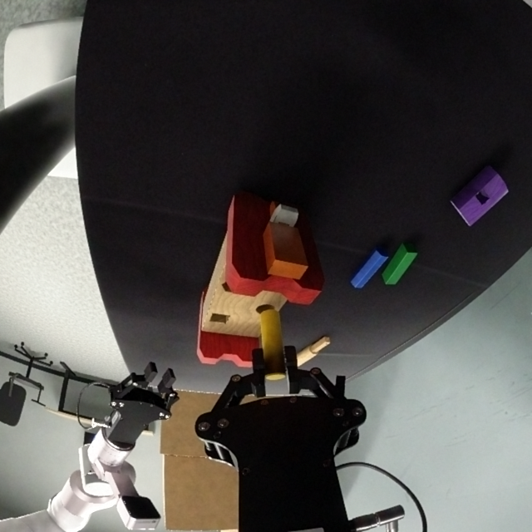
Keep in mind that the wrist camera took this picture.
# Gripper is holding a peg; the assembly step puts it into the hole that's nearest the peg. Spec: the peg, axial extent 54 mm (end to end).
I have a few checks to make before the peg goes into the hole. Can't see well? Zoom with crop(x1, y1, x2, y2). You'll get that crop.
crop(220, 270, 320, 370)
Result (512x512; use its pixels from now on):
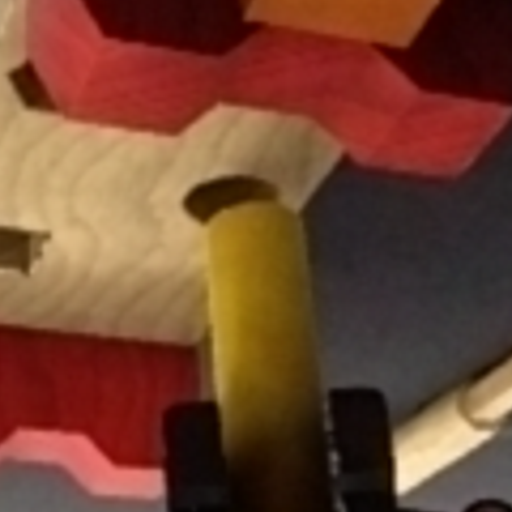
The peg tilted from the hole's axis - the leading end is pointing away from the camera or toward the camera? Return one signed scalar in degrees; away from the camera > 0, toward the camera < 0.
-1
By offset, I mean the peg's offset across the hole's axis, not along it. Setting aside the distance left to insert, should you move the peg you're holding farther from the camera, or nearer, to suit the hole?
Farther
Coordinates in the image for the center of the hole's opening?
(231, 202)
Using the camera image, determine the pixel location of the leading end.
(253, 222)
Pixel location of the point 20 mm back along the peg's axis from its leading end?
(264, 336)
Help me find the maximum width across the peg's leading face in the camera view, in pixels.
98
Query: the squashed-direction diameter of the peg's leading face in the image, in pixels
47
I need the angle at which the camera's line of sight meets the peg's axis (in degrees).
61
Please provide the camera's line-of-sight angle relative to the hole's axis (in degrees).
59
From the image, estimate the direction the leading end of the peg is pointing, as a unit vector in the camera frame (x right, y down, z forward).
[-0.07, -0.76, 0.64]
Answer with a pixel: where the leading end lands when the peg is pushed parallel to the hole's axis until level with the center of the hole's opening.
(250, 190)
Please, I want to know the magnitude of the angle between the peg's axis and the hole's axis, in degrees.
1
